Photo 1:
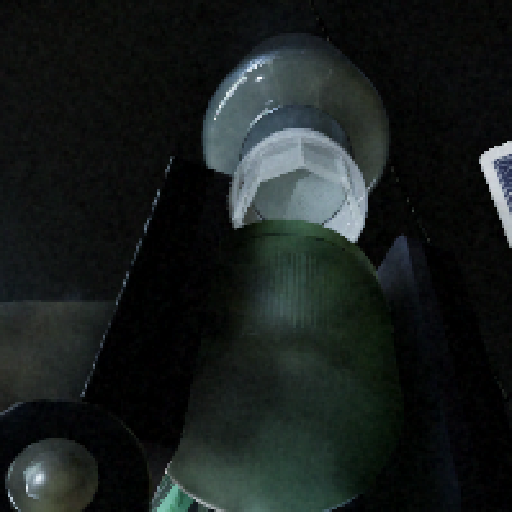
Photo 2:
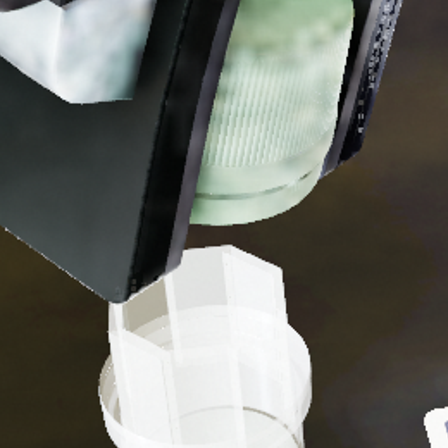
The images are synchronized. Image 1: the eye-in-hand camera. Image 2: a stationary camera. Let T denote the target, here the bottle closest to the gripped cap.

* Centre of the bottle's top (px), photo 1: [298, 222]
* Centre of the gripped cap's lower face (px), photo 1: [282, 303]
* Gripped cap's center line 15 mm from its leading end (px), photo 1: [279, 396]
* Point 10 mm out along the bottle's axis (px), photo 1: [299, 244]
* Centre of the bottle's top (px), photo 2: [197, 299]
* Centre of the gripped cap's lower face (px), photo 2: [202, 148]
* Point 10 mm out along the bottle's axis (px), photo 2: [188, 226]
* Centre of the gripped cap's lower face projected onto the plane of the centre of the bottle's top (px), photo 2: [219, 314]
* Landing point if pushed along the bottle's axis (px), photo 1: [285, 242]

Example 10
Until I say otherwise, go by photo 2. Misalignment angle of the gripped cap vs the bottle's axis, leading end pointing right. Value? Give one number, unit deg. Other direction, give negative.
-12

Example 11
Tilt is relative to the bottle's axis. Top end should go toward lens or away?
away

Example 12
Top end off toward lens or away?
toward

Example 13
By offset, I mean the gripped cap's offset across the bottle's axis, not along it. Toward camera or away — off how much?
3 mm toward the camera.

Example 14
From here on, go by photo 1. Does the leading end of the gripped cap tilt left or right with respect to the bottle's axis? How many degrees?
1 degree right
